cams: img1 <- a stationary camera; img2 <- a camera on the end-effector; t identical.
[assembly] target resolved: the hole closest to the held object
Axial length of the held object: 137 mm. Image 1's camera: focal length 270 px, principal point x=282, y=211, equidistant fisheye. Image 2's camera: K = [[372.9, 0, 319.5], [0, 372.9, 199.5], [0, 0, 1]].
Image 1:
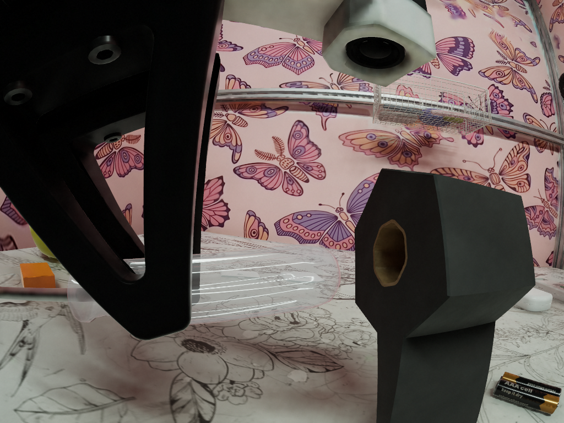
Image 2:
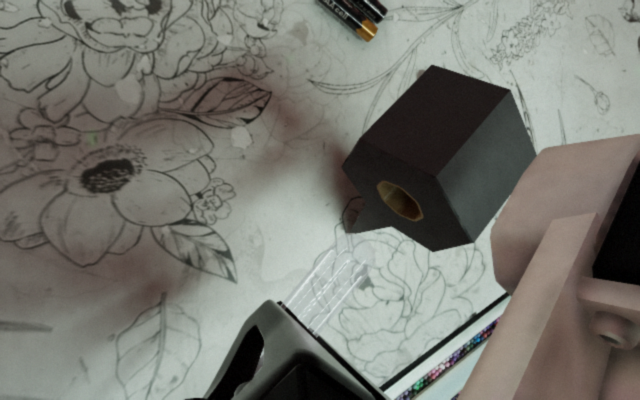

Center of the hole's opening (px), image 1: x=388, y=253
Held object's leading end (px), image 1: x=335, y=271
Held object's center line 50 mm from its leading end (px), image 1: x=156, y=292
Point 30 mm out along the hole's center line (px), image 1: x=297, y=248
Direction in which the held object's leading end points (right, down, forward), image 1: [0.97, -0.08, 0.24]
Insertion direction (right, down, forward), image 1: [0.99, 0.10, 0.14]
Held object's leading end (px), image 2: x=366, y=239
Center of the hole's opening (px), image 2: x=399, y=201
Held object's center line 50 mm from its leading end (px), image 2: x=281, y=340
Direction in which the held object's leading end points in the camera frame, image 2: [0.65, -0.75, 0.08]
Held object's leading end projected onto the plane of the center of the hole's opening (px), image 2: x=395, y=206
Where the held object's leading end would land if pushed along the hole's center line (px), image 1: x=390, y=272

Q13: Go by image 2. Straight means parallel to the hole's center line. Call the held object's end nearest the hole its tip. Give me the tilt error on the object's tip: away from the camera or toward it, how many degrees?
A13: Toward the camera, 12°

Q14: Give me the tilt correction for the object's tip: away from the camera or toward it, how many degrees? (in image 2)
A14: Away from the camera, 12°

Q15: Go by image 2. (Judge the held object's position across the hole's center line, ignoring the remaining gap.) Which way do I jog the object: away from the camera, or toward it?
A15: toward

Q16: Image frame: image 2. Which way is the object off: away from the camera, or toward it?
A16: away
